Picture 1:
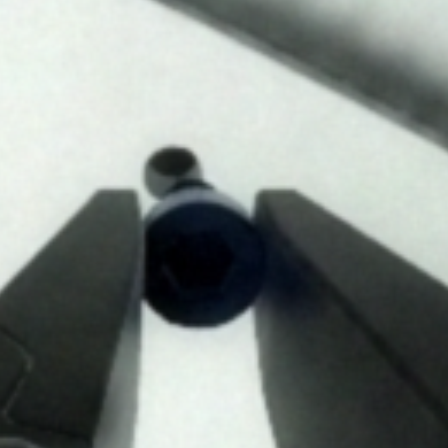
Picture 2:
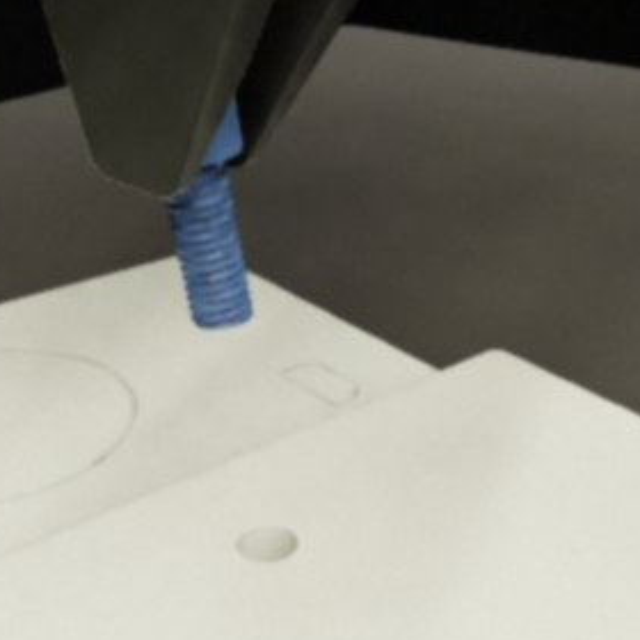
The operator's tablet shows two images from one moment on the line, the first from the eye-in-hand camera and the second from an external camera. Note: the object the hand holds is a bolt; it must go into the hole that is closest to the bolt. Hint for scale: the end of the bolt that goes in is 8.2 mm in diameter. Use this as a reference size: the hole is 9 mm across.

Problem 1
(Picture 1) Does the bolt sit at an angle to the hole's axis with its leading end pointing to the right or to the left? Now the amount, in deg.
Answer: 1 degree left

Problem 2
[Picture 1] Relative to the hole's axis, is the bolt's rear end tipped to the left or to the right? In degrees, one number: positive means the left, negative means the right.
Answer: -1
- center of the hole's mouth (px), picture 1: (173, 175)
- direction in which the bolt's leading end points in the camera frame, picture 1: [0.07, -0.13, 0.99]
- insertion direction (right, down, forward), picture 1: [0.07, -0.27, 0.96]
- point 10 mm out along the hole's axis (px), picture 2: (264, 486)
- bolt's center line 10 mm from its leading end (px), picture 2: (207, 242)
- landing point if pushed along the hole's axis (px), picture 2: (238, 526)
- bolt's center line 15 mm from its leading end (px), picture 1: (195, 237)

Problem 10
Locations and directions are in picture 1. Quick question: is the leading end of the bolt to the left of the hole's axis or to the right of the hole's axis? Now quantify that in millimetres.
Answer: 2.1 mm right
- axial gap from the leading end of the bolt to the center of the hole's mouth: 34.2 mm

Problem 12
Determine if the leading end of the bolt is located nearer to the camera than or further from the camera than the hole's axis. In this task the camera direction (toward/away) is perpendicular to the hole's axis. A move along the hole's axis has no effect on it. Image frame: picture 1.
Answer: nearer

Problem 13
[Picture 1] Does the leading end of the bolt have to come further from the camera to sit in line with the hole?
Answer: yes
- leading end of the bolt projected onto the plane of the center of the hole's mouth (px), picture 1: (184, 138)
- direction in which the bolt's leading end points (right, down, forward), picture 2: [0.11, 0.83, 0.55]
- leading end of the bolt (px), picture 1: (191, 211)

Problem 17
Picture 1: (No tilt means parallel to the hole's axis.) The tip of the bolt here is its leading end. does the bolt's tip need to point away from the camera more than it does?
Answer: no

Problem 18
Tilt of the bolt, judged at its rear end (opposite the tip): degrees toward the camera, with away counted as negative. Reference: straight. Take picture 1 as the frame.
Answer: 8°
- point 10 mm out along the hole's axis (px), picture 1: (174, 195)
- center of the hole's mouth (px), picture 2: (267, 542)
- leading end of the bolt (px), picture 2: (222, 317)
